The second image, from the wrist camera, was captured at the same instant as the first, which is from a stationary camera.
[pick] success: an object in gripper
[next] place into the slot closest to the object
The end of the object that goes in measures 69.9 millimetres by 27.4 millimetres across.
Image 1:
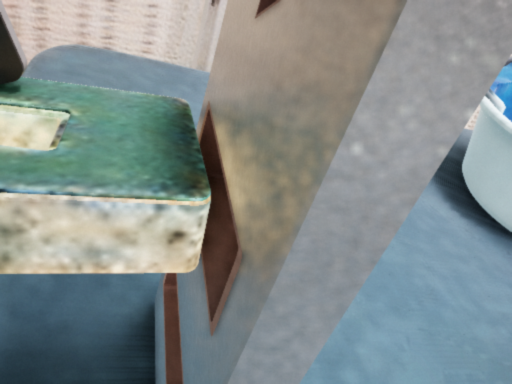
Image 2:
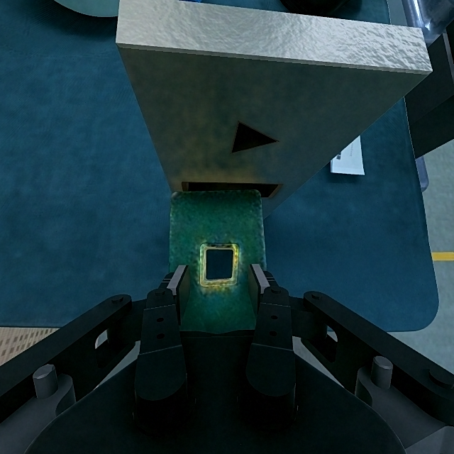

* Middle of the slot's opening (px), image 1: [209, 201]
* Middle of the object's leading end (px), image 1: [194, 175]
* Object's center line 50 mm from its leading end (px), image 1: [34, 162]
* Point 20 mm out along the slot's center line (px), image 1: [147, 194]
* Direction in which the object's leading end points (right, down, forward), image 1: [0.95, 0.07, 0.30]
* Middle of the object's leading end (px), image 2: [216, 195]
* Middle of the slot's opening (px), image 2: [231, 190]
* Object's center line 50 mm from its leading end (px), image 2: [218, 256]
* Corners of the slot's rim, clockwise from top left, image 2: [186, 182], [279, 184], [267, 197], [188, 196]
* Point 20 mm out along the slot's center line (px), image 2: [231, 213]
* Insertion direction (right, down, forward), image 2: [-0.03, -0.98, 0.21]
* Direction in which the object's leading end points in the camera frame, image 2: [-0.03, -0.99, 0.16]
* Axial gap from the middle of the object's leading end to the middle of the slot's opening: 4 mm
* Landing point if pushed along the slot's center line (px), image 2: [216, 190]
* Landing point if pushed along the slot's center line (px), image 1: [206, 176]
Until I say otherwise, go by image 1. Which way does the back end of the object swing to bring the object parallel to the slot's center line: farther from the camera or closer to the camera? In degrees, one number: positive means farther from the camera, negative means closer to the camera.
-1
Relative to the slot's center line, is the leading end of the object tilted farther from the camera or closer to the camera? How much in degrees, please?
Closer, 1 degree
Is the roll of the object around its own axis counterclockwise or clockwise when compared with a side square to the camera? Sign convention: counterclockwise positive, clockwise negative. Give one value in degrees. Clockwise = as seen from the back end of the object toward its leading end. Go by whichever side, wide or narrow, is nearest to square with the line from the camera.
-31
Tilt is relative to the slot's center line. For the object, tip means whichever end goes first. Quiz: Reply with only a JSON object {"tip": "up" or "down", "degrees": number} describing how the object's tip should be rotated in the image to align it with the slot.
{"tip": "down", "degrees": 3}
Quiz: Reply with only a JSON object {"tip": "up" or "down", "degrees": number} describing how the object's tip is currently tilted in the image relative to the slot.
{"tip": "up", "degrees": 3}
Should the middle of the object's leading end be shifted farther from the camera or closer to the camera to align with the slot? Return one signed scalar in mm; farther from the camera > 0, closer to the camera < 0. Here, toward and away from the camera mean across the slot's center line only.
-9
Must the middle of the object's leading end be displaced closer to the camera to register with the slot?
Yes
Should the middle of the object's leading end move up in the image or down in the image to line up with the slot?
Down
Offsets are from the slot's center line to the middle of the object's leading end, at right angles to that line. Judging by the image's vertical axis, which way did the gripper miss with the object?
Up
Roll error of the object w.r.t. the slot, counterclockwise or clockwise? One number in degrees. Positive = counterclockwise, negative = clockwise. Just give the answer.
5
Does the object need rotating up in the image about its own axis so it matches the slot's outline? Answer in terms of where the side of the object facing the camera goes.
No
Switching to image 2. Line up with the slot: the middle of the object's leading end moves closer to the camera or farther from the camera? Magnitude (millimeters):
Farther, 2 mm
